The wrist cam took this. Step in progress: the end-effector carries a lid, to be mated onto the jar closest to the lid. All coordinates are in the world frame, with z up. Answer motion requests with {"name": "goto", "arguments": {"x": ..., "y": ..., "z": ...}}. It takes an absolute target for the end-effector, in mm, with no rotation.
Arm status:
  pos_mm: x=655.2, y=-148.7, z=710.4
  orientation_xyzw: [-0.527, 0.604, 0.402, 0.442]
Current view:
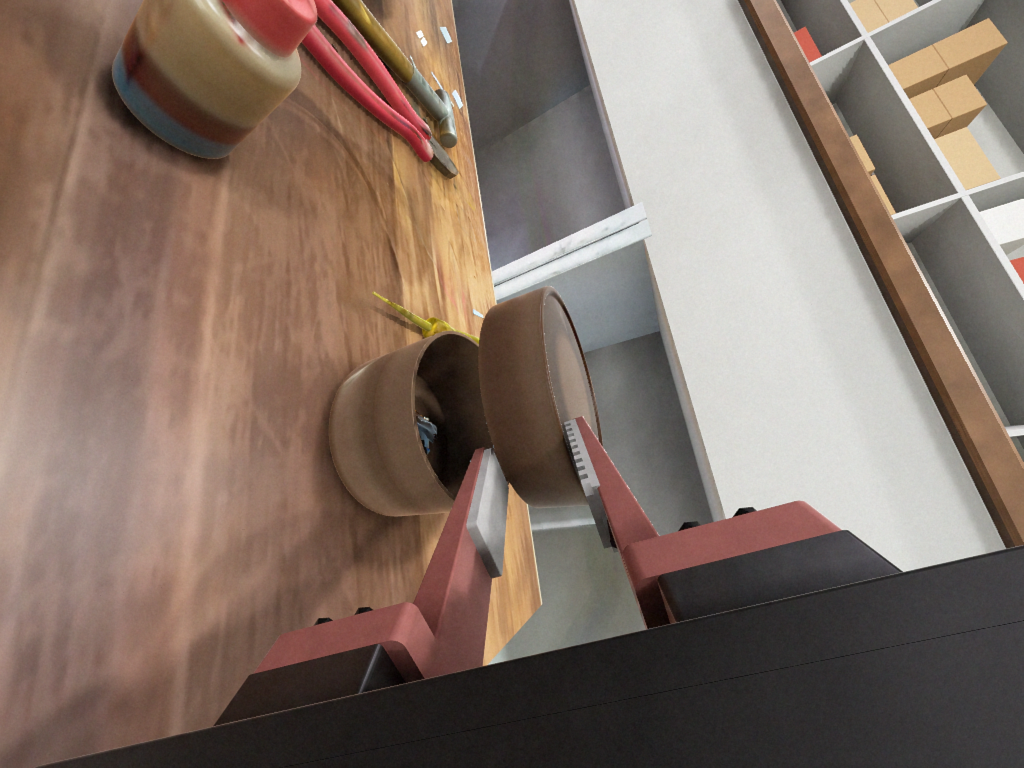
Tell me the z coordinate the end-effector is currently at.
710.4 mm
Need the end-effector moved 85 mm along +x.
{"name": "goto", "arguments": {"x": 740.2, "y": -148.7, "z": 710.4}}
